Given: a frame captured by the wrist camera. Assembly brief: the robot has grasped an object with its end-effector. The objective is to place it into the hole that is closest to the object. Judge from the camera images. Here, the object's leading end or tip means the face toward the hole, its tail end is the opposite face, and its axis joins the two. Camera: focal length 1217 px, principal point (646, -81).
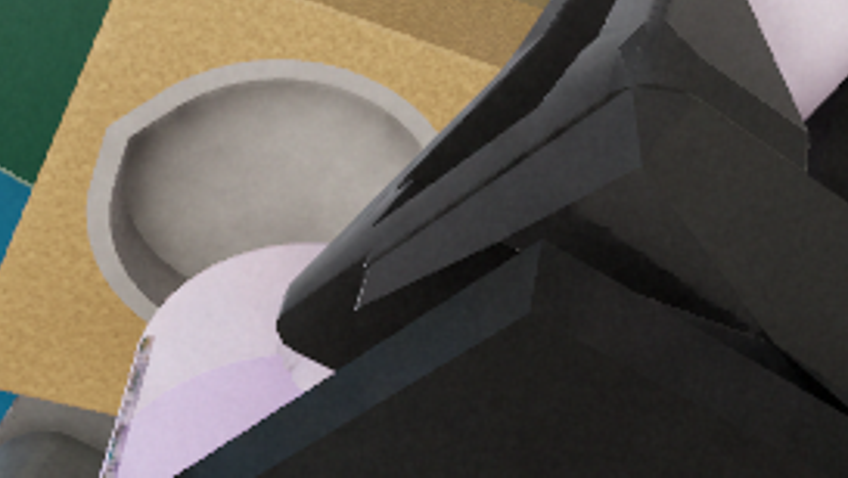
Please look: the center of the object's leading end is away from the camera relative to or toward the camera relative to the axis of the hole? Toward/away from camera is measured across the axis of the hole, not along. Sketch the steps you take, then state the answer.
Leading end at (307, 369), hole at (279, 217)
Gap along the axis ≈ 34.8 mm
Pushed straight in, it lands at (316, 256)
Its miss has a component of 37.7 px away from the camera
Scale that way ≈ 3.78 px/mm
Offset = 37.7 / 3.78 = 10.0 mm
=> away

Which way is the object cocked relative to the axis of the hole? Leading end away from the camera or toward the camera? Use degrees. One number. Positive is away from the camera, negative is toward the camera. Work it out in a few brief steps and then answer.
If it were straight, the object would be seen about 43° from end-on
It's seen about 44° from end-on
Its tail end leans 44 - 43 = 1° away from the camera, so its leading end points toward the camera
=> -1

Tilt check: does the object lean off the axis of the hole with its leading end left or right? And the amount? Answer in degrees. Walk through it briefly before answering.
Leading end at (307, 369)
10 mm back along its center line: (303, 408)
If it were straight, that would be at (304, 407)
The difference has a component of 1.2 px left
At about 5.49 px/mm, that's 1.2 / 5.49 = 0.2 mm
Its tail end leans asin(0.2 / 10) = 1° that way, so its leading end points right
=> right, 1°

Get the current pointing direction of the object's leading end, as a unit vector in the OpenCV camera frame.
[-0.17, -0.40, 0.90]

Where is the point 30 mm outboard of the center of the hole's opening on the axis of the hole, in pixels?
(267, 310)

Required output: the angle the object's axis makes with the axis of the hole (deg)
2°
